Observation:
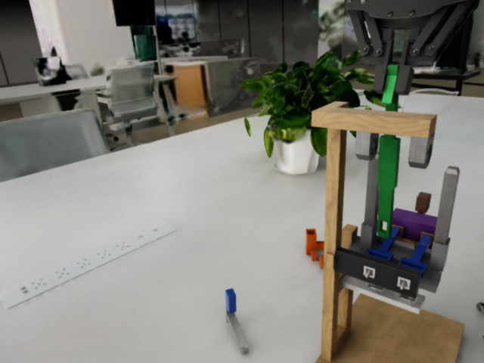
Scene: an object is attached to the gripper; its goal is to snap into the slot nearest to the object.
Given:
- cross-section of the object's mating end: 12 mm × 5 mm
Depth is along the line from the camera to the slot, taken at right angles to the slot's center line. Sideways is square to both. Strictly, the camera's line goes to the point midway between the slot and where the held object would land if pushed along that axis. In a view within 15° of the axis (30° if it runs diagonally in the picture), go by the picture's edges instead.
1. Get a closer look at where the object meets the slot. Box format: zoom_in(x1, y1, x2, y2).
zoom_in(330, 170, 430, 270)
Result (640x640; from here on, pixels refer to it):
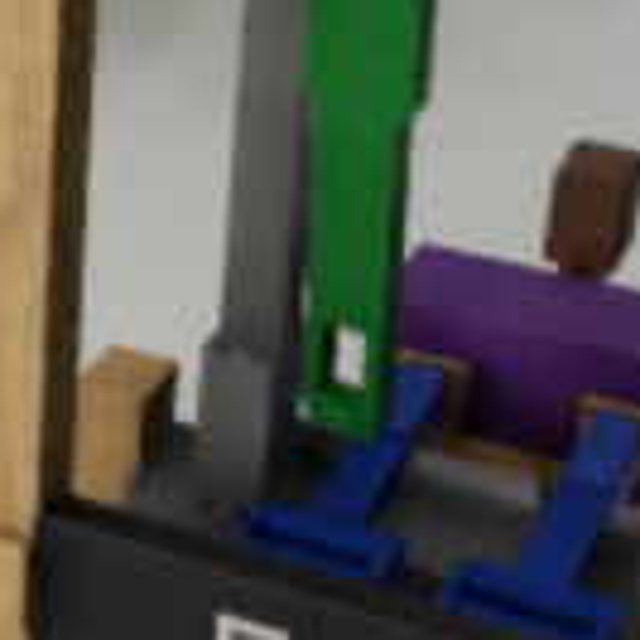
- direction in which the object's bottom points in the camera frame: [0.13, 0.88, 0.46]
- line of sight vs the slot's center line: 57.5°
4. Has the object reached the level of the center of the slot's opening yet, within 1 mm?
no
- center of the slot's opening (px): [316, 542]
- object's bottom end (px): [345, 432]
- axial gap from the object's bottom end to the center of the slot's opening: 0.018 m
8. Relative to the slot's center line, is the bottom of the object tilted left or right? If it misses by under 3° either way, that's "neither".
neither
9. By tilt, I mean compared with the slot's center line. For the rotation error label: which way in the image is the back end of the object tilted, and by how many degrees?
Left, 1.8°
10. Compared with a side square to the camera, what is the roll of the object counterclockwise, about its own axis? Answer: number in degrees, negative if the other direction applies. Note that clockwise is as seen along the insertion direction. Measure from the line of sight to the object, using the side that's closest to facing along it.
-25.3
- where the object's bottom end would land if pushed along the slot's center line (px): [334, 536]
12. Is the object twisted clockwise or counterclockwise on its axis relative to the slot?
clockwise
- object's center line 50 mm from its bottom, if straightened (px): [376, 123]
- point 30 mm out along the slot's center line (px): [333, 367]
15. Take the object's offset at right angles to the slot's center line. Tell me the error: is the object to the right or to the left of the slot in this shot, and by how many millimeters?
To the right, 2 millimeters
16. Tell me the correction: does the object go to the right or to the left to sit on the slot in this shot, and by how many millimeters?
To the left, 2 millimeters
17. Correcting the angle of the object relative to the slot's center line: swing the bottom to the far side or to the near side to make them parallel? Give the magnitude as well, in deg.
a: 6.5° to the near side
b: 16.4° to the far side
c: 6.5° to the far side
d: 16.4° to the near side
a
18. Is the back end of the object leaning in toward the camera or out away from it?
toward
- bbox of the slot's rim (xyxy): [250, 513, 384, 571]
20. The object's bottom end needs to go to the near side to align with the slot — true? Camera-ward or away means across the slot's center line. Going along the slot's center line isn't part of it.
yes
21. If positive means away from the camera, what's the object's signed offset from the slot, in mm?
+2 mm
